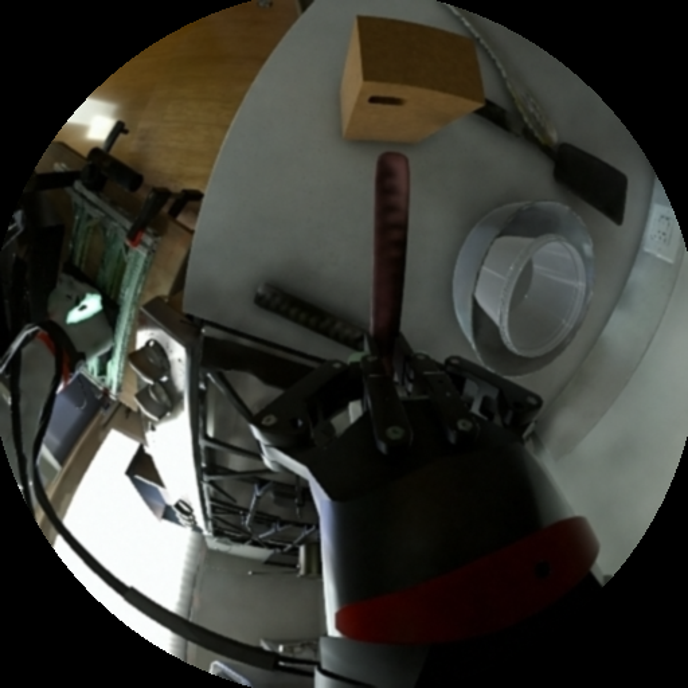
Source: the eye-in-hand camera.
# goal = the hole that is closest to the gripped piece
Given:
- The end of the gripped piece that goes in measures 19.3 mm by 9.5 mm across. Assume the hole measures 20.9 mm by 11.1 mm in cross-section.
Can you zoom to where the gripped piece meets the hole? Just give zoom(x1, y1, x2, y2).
zoom(250, 70, 480, 300)
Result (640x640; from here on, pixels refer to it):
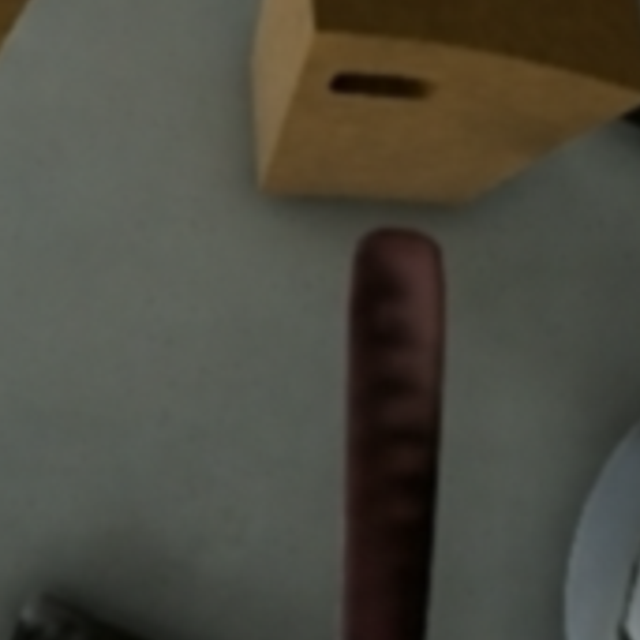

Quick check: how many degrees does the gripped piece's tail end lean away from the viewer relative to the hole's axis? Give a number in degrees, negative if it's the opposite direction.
4.0

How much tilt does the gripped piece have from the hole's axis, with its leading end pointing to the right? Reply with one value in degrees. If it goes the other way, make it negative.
1.5
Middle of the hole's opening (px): (383, 86)
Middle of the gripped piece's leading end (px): (395, 230)
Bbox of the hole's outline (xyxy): [329, 72, 439, 99]
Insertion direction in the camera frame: [-0.05, -0.86, -0.51]
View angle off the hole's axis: 64.0°
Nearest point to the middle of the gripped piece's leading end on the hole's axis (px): (393, 229)
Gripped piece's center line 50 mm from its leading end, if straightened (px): (400, 472)
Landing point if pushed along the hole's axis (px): (386, 86)
